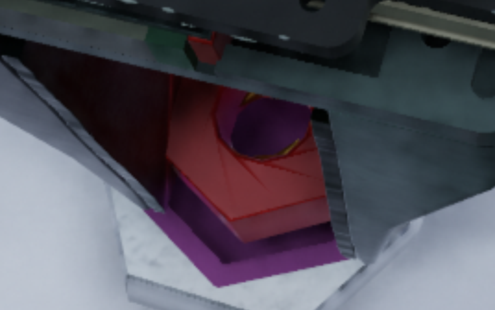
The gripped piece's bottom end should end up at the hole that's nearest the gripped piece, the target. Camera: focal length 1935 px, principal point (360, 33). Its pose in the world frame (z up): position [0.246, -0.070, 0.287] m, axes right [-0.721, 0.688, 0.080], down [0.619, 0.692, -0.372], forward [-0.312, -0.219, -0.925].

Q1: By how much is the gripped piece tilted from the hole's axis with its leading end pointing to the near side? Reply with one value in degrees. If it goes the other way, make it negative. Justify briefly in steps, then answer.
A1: Leading end at (276, 138)
10 mm back along its center line: (267, 119)
If it were straight, that would be at (279, 115)
The difference has a component of 5.0 px to the near side
At about 6.71 px/mm, that's 5.0 / 6.71 = 0.7 mm
Its upper end leans asin(0.7 / 10) = 4° that way, so its leading end points to the far side
=> -4

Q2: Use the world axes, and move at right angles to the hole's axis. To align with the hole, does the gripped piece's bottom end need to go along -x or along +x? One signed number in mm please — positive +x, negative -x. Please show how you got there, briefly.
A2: Move right ≈ -2.3 mm, along [-0.66, 0.75, 0.00]
Move to the far side ≈ -1.9 mm, along [-0.75, -0.66, 0.00]
x: -2.3 × -0.66 + -1.9 × -0.75 = 2.9 mm
=> 2.9

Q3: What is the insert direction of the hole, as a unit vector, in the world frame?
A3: [0.00, 0.00, -1.00]

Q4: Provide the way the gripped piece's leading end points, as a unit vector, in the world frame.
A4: [-0.16, 0.08, -0.98]

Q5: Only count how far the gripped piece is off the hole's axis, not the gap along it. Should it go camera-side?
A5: Yes.

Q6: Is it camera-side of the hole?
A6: No.

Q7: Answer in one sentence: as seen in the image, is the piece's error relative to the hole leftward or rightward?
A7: Its error is rightward.

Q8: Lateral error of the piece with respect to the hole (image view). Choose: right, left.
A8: Right

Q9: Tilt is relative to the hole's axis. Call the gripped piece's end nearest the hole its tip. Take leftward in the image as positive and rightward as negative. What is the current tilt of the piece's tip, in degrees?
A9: -10°

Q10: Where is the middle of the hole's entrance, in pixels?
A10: (258, 160)

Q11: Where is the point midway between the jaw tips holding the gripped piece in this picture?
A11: (270, 139)

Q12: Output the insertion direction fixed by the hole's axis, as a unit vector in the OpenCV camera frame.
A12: [-0.08, 0.37, 0.92]

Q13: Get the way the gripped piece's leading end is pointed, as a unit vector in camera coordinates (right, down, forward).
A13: [0.09, 0.32, 0.94]

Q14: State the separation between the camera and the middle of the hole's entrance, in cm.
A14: 28.6 cm

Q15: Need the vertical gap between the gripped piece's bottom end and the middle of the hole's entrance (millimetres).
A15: 5.5 mm

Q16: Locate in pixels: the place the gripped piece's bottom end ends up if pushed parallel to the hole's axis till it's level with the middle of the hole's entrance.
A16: (275, 150)
